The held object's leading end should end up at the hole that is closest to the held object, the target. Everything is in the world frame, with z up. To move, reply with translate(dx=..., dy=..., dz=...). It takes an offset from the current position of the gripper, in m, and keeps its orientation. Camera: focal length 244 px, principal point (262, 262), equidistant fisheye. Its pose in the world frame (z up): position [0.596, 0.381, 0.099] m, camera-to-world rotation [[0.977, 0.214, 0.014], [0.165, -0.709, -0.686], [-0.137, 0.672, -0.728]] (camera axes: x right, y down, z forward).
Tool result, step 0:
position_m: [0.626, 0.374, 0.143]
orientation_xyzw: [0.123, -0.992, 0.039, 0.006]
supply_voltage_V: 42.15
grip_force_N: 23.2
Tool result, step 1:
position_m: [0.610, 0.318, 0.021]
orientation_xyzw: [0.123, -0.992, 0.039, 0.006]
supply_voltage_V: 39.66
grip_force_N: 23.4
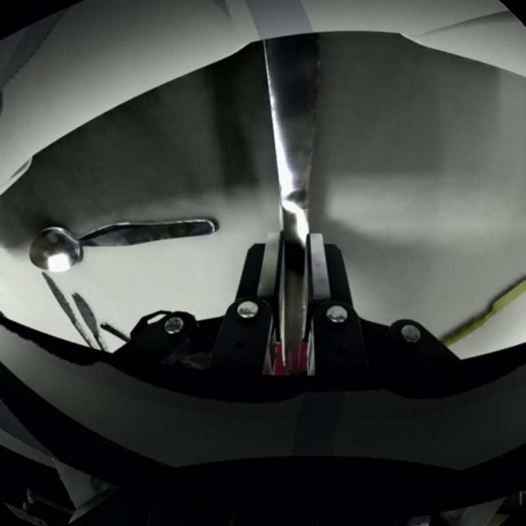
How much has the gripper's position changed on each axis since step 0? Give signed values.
[-0.016, -0.056, -0.122]
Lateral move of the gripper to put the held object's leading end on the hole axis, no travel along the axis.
translate(dx=0.004, dy=0.002, dz=0.002)
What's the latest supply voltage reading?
39.66 V
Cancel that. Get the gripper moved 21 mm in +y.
translate(dx=0.000, dy=0.021, dz=0.000)
